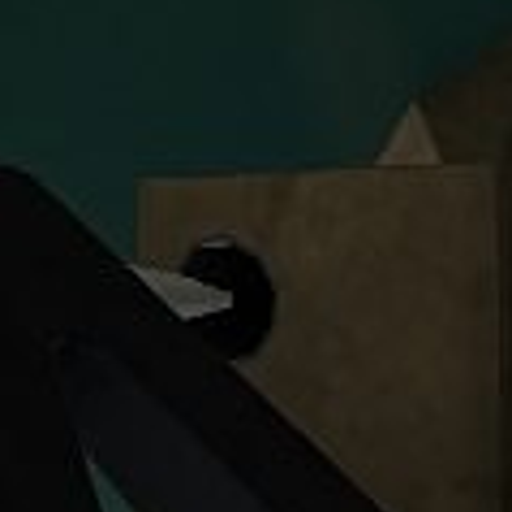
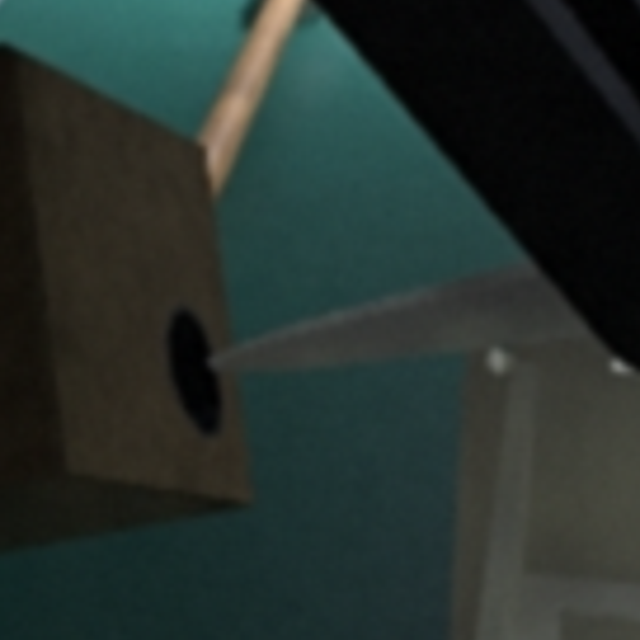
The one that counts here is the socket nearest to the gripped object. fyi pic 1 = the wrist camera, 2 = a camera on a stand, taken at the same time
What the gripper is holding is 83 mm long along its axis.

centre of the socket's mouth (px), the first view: [223, 299]
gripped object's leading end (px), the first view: [227, 300]
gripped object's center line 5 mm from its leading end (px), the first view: [187, 298]
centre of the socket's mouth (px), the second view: [196, 373]
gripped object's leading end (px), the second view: [210, 363]
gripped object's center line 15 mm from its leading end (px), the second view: [411, 324]
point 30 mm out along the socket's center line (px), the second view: [603, 283]
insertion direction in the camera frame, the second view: [-0.86, 0.15, 0.49]
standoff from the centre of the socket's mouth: 1.9 mm
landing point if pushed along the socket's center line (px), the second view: [186, 369]
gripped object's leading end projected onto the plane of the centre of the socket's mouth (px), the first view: [241, 300]
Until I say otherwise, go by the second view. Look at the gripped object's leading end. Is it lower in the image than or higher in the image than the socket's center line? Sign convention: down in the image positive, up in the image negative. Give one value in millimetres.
-0.5
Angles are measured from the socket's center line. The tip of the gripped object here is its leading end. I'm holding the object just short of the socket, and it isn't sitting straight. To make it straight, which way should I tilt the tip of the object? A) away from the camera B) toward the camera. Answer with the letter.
A
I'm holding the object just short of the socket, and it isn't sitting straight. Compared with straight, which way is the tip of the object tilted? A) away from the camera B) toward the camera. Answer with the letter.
B
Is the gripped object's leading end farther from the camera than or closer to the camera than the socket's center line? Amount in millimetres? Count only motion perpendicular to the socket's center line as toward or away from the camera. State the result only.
1.5 mm closer
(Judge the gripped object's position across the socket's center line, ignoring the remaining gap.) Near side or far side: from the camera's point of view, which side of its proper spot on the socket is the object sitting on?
Near side
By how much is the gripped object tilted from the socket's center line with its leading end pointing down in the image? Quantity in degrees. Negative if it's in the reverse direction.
-1
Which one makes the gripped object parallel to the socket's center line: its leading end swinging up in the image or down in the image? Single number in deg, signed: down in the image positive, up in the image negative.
+1
